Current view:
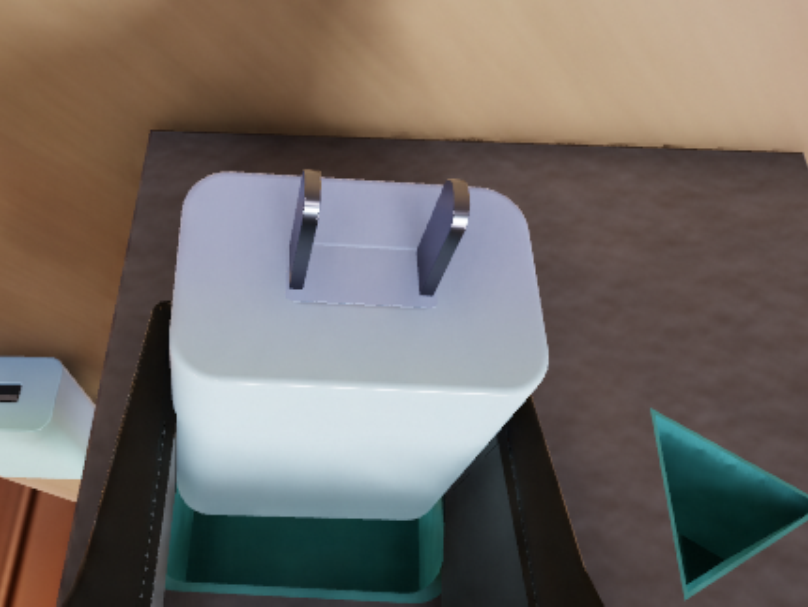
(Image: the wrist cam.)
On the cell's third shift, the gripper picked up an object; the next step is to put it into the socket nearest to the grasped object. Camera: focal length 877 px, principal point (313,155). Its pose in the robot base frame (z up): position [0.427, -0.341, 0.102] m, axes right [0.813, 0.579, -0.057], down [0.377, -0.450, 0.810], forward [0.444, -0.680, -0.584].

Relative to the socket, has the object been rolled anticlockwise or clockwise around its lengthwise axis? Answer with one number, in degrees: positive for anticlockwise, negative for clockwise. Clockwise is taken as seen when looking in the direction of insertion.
3
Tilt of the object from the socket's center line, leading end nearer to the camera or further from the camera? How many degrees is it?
further, 1 deg
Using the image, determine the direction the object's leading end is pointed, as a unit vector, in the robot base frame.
[0.49, -0.87, 0.00]
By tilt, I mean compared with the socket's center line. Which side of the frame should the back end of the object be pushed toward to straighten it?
Left
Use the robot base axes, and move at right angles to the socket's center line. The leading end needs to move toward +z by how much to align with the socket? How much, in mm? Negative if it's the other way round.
3.9
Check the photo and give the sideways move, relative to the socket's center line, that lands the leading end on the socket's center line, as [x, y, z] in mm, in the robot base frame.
[-0.9, -0.7, 3.9]
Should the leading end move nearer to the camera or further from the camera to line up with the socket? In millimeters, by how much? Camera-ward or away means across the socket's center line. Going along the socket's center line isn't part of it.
nearer, 3.7 mm
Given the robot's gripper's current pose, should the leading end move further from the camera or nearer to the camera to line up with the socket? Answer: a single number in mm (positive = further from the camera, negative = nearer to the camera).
-3.7
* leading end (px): (309,432)
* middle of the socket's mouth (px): (300,480)
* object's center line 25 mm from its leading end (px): (331,364)
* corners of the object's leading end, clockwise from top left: (188,350), (427,360), (440,522), (173,514)
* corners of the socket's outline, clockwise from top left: (174,381), (438,392), (445,595), (145,579)
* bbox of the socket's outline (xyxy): [145, 381, 445, 595]
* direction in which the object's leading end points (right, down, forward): [-0.11, 0.58, 0.81]
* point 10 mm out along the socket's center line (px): (299,460)
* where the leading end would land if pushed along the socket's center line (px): (309,454)
